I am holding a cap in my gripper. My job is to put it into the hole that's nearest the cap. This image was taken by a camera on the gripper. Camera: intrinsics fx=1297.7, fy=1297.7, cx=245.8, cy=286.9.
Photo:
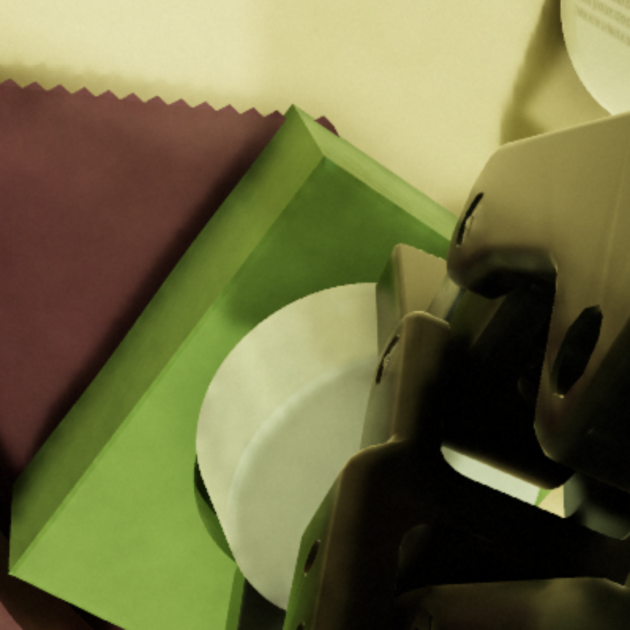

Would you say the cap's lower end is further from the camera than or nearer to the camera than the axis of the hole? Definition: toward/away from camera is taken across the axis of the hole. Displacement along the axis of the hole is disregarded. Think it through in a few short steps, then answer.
Leading end at (347, 420), hole at (337, 470)
Gap along the axis ≈ 23.3 mm
Pushed straight in, it lands at (316, 347)
Its miss has a component of 122.2 px nearer to the camera
Scale that way ≈ 5.25 px/mm
Offset = 122.2 / 5.25 = 23.3 mm
So: Nearer
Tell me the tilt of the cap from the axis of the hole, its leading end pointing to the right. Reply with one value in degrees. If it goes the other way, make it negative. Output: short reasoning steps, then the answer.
Leading end at (347, 420)
10 mm back along its center line: (370, 460)
If it were straight, that would be at (362, 457)
The difference has a component of 6.4 px to the right
At about 7.36 px/mm, that's 6.4 / 7.36 = 0.9 mm
Its tail end leans asin(0.9 / 10) = 5° that way, so its leading end points to the left
So: -5
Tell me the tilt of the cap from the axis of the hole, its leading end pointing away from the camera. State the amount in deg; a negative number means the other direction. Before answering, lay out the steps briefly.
Leading end at (347, 420)
10 mm back along its center line: (370, 460)
If it were straight, that would be at (362, 457)
The difference has a component of 5.2 px further from the camera
At about 6.14 px/mm, that's 5.2 / 6.14 = 0.8 mm
Its tail end leans asin(0.8 / 10) = 5° that way, so its leading end points nearer to the camera
So: -5
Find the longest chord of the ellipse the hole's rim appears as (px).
288 px
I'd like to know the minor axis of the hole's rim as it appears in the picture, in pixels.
240 px
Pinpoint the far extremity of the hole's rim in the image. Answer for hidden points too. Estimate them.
(379, 577)
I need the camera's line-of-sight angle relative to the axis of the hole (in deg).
34 degrees
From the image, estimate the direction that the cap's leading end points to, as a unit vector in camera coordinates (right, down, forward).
[-0.25, -0.44, 0.86]
